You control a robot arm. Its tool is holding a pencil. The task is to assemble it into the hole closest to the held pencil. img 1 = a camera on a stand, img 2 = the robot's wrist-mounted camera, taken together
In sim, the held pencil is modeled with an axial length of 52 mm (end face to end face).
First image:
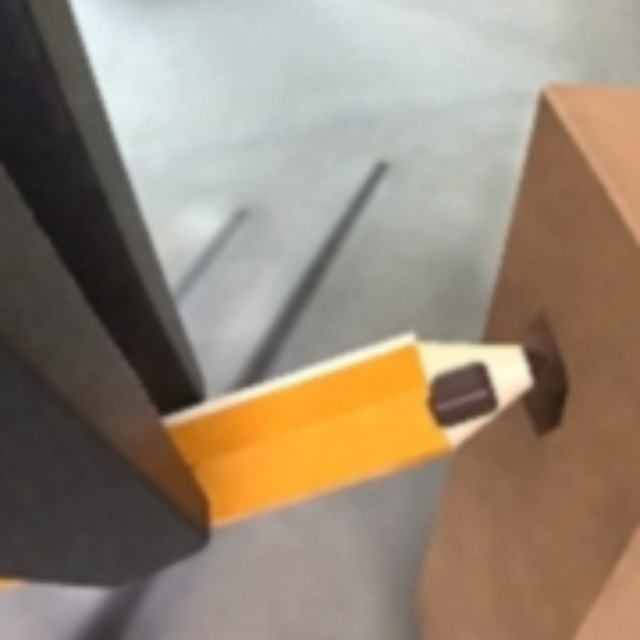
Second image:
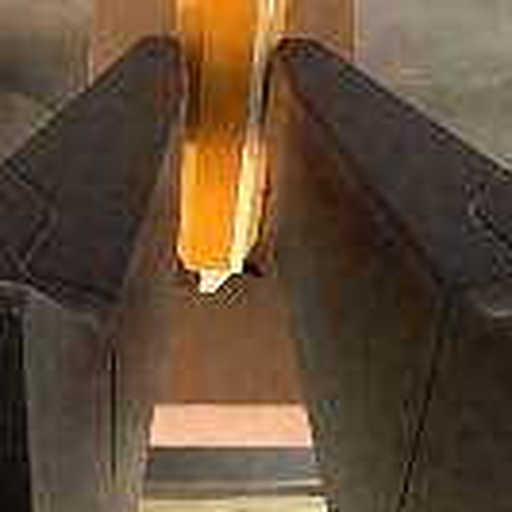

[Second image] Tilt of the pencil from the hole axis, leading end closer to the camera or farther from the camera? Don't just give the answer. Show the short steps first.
If it were straight, the pencil would be seen about 14° from end-on
It's seen about 37° from end-on
Its tail end leans 37 - 14 = 23° farther from the camera, so its leading end points closer to the camera
=> closer
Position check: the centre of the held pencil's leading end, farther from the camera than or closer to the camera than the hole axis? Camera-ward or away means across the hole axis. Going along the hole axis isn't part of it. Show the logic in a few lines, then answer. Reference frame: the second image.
The second image: leading end at [206, 293], hole at [246, 237]
The first image: leading end at [556, 355], hole at [541, 376]
Let g be the gap along the axis, d the offset away from the second image's camera, and s the offset to the right in the second image
s ≈ -3.2 mm
In the second image it looks -7.6 mm out along the axis: 0.29 g + 0.96 d + 0.04 s = -7.6
In the first image it looks -1.3 mm out along the axis: 0.93 g + 0.32 d + 0.19 s = -1.3
Solving: g = 2.2 mm, d = -8.4 mm
=> closer
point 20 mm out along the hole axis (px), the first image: [315, 391]
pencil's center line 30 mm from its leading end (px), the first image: [203, 472]
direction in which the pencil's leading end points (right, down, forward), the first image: [0.94, -0.32, -0.09]
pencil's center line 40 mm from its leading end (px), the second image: [228, 34]
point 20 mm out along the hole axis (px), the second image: [260, 183]
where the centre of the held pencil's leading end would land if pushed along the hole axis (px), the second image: [205, 297]
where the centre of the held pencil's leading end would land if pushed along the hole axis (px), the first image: [581, 353]
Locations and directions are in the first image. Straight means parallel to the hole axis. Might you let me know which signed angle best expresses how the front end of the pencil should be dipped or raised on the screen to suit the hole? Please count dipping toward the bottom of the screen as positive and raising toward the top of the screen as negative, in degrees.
+15°
